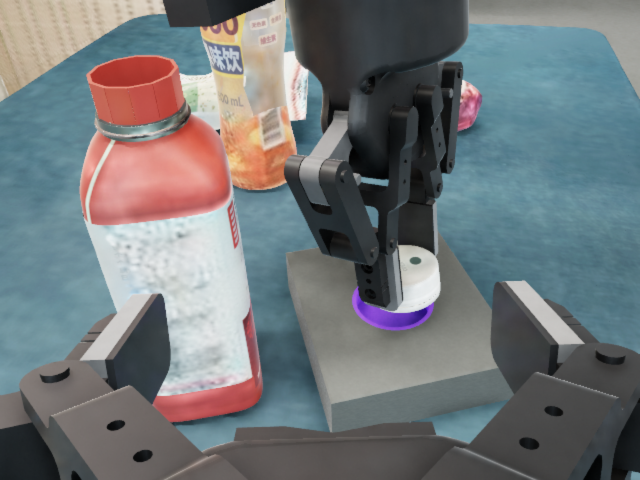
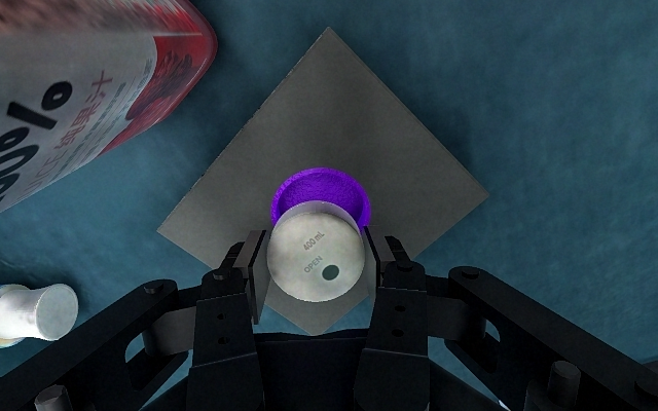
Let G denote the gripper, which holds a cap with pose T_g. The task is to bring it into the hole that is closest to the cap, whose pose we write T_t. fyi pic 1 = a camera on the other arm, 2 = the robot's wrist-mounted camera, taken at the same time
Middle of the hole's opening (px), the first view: [392, 300]
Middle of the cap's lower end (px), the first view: [403, 290]
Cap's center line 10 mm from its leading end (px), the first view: [402, 275]
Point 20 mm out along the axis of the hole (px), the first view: [394, 274]
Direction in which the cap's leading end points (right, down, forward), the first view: [0.16, 0.84, 0.52]
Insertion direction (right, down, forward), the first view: [0.03, 0.79, 0.61]
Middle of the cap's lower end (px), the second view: [316, 243]
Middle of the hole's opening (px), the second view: [320, 214]
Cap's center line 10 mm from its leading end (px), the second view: [316, 252]
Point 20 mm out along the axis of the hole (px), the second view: [321, 235]
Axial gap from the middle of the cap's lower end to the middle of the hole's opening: 14 mm
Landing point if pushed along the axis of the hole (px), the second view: [316, 228]
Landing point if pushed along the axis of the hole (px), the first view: [402, 307]

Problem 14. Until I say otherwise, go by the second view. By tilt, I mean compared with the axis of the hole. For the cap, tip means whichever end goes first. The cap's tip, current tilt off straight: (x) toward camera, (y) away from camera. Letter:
y

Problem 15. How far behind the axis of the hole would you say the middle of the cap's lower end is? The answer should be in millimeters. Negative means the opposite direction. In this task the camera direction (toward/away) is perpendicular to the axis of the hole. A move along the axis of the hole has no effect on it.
7

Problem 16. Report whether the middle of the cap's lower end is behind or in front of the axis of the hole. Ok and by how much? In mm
7 mm behind
